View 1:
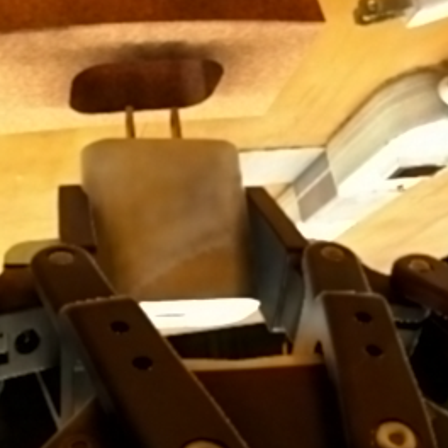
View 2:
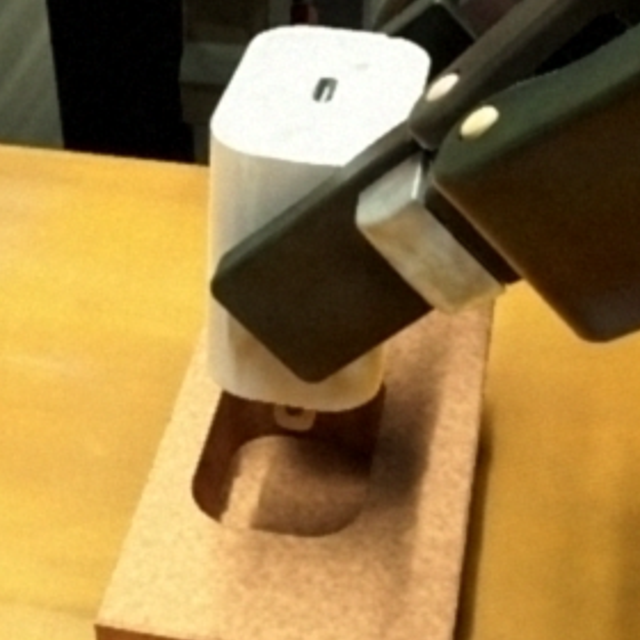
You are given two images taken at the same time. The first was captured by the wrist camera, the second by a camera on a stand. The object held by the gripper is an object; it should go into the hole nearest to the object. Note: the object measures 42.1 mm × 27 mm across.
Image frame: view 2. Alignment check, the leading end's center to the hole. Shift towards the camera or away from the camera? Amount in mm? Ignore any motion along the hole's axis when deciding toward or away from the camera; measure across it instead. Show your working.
View 2: leading end at (300, 403), hole at (291, 436)
View 1: leading end at (151, 109), hole at (145, 88)
Let g be the gap along the axis, d the offset away from view 2's camera, and s the offset to the right in view 2
s ≈ 1.5 mm
In view 2 it looks 5.5 mm out along the axis: 0.71 g + 0.71 d = 5.5
In view 1 it looks 0.2 mm across the axis (right is positive): -1.0 d + 0.09 s = 0.2
Solving: g = 7.8 mm, d = -0.1 mm
Answer: Away, 0.1 mm
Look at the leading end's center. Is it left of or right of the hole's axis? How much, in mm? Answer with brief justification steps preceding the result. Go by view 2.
Leading end at (300, 403), hole at (291, 436)
Gap along the axis ≈ 7.9 mm
Pushed straight in, it lands at (300, 436)
Its miss has a component of 9.0 px right
Scale that way ≈ 5.88 px/mm
Offset = 9.0 / 5.88 = 1.5 mm
Answer: Right, 1.5 mm
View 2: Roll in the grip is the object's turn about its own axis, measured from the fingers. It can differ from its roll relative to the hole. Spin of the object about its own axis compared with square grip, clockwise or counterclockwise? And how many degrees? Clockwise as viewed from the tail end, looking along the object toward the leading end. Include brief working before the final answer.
Across its leading end, its midline runs from (283, 400) to (318, 406)
Square in the fingers, that would run from (283, 400) to (318, 405)
So it's rolled about 2° clockwise
Answer: Clockwise, 2°
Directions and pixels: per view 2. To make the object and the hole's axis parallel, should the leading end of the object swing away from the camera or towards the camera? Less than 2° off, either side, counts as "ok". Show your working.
If it were straight, the object would be seen about 46° from end-on
It's seen about 51° from end-on
Its tail end leans 51 - 46 = 5° away from the camera, so its leading end points towards the camera
Answer: Away
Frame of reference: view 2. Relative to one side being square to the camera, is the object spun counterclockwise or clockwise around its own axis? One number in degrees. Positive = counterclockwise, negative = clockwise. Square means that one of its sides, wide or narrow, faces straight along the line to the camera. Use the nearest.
-8
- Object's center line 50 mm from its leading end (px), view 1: (168, 285)
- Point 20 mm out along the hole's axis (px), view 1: (158, 151)
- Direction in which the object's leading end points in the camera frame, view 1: [-0.04, -0.95, 0.31]
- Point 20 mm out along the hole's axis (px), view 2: (291, 348)
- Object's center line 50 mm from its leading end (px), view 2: (321, 136)
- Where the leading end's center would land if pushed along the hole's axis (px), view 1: (146, 85)
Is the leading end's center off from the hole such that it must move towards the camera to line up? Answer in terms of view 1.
No
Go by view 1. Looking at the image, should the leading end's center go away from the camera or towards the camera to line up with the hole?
Away
